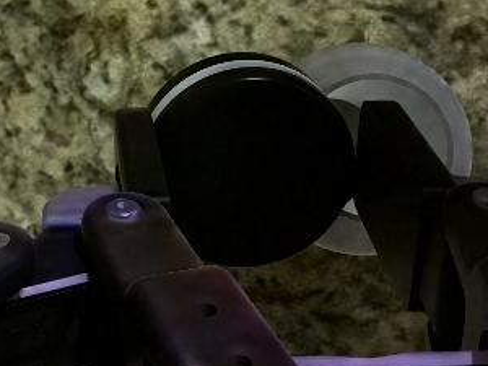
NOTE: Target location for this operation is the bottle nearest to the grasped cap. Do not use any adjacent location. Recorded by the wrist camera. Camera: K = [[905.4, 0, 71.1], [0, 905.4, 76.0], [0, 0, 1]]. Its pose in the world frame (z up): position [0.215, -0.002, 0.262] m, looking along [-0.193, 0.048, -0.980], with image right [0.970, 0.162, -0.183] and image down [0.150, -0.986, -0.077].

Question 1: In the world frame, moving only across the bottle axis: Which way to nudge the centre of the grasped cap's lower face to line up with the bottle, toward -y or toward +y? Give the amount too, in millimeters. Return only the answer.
+y, 4.5 mm
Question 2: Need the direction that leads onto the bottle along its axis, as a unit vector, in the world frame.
[0.00, 0.00, -1.00]
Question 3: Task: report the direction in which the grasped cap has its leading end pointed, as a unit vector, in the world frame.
[-0.26, 0.36, -0.90]
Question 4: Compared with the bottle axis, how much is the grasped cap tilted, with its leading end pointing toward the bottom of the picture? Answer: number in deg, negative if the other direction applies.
-23
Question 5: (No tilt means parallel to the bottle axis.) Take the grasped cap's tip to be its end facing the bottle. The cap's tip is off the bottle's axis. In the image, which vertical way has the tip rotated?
Up
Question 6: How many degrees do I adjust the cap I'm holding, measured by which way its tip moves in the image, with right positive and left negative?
11°
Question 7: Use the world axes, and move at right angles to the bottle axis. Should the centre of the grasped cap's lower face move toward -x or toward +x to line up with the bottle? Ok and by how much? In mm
+x, 28.4 mm
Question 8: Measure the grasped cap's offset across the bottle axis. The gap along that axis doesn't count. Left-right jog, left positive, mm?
-28.8 mm
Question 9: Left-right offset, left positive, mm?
28.8 mm
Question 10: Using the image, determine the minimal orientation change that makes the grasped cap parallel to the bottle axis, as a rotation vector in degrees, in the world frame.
[-21, -15, 0]
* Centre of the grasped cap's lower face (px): (235, 146)
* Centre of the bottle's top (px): (374, 148)
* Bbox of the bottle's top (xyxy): [297, 73, 453, 223]
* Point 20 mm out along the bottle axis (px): (389, 148)
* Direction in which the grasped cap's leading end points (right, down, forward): [-0.03, -0.32, 0.95]
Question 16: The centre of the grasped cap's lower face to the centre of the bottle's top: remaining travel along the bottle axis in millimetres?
Unclear from nearly end-on: probably 9 to 30 mm. A look from the side would settle it.
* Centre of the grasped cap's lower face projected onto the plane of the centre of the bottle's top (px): (235, 147)
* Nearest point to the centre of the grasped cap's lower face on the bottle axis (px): (386, 148)
